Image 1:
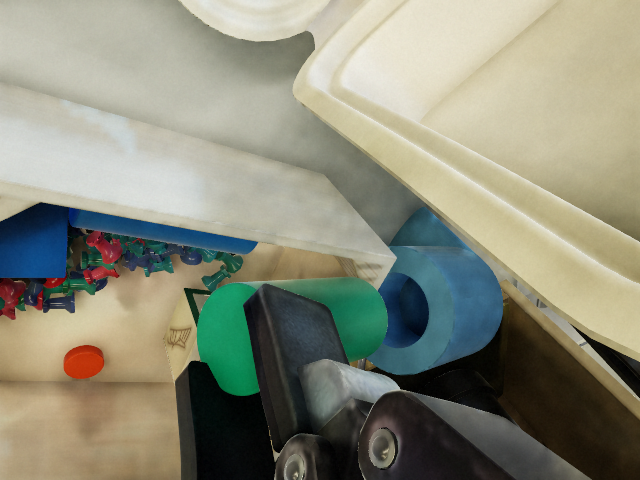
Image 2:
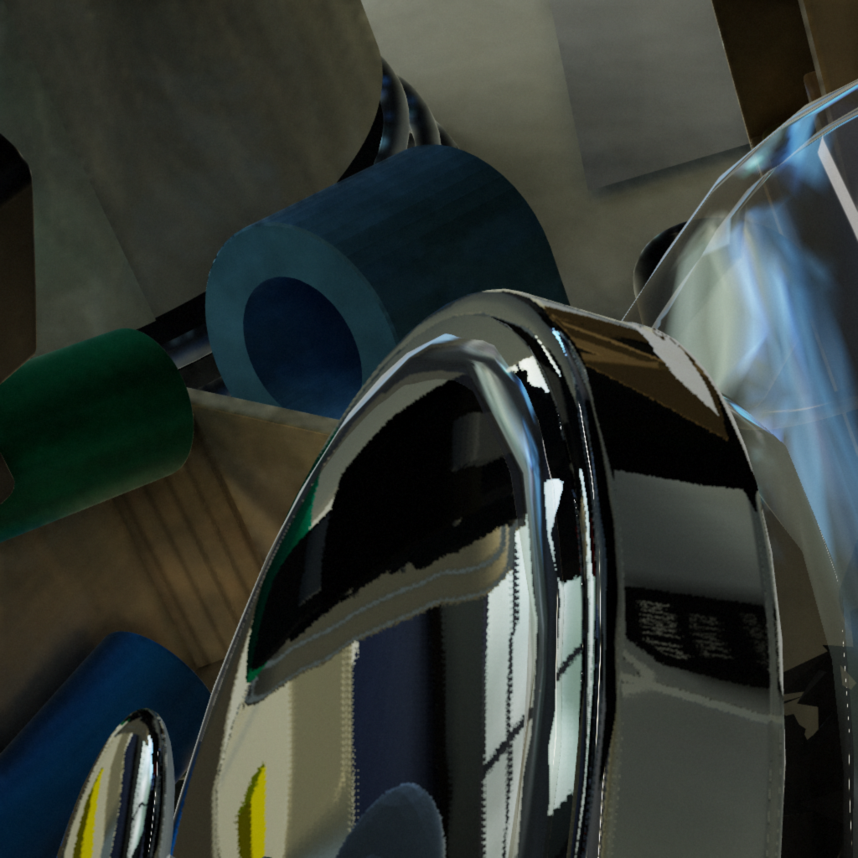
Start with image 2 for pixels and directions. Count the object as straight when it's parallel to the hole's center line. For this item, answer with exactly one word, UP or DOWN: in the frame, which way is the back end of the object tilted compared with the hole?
UP
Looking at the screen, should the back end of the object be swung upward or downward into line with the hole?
downward
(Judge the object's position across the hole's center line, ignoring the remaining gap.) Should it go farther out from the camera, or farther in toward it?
Farther in toward the camera, 2 mm.
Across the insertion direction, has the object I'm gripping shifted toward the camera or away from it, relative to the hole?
It has shifted away from the camera.
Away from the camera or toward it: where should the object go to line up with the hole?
Toward it
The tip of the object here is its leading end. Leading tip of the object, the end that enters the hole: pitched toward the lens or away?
Toward the lens
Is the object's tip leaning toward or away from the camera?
It's leaning toward the camera.
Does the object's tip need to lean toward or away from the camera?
It needs to lean away from the camera.
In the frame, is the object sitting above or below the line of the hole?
Above
